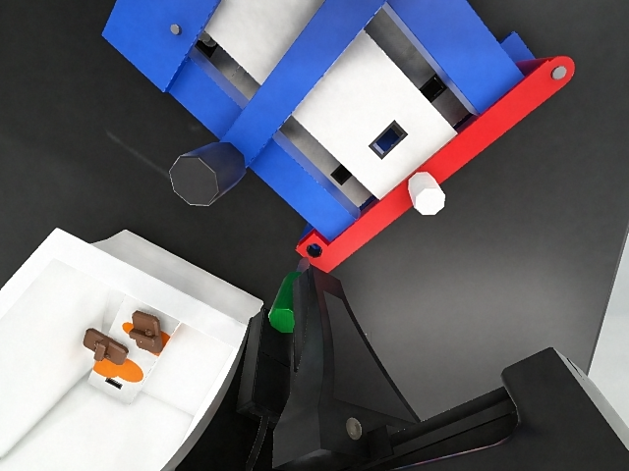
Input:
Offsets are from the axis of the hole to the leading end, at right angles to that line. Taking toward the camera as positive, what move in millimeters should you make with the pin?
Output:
5 mm
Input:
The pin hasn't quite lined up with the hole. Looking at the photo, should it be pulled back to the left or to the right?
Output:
It should be pulled back to the right.
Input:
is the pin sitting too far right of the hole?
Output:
no
